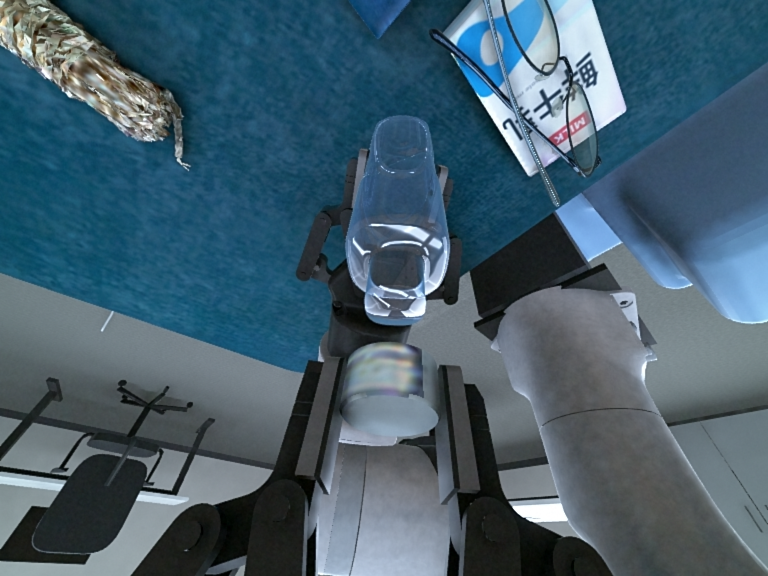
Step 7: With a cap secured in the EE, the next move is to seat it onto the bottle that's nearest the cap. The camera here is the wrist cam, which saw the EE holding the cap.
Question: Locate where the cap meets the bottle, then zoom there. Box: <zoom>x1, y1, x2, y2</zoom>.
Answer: <zoom>280, 230, 510, 460</zoom>
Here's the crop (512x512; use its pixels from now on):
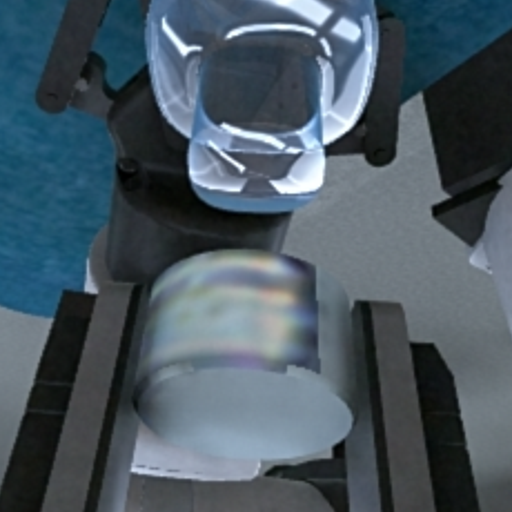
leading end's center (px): (249, 309)
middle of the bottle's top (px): (255, 172)
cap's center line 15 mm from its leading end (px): (245, 398)
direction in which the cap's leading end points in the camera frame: [0.06, -0.69, 0.72]
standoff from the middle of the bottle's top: 24.3 mm
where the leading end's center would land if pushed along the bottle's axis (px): (254, 194)

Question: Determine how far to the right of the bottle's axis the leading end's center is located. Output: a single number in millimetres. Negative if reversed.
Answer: 0.0

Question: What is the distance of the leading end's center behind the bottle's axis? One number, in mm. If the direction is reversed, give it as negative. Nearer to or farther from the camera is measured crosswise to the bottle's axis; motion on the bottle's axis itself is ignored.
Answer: 6.8

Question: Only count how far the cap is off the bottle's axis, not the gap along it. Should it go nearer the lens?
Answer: Yes

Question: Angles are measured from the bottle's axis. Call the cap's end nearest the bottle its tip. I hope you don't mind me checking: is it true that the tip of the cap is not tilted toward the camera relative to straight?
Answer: Yes

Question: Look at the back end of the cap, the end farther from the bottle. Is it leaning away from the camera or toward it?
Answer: Toward it
